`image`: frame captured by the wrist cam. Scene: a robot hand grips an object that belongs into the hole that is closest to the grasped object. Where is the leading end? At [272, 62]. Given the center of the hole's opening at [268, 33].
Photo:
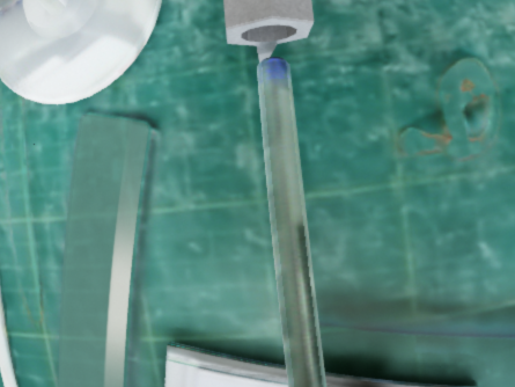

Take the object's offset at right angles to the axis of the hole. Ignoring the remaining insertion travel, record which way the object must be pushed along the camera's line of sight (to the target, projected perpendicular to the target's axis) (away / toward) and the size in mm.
Toward, 10 mm
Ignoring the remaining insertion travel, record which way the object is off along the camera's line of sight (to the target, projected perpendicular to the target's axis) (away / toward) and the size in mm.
Away, 10 mm
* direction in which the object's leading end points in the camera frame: [-0.11, -0.93, 0.35]
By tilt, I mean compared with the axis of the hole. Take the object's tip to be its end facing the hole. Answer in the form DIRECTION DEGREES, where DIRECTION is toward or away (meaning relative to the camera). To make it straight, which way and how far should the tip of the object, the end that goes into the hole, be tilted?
toward 14
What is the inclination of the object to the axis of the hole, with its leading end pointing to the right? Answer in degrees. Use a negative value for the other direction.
0
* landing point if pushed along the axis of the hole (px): [270, 43]
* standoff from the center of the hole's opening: 6 mm
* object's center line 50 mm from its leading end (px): [290, 239]
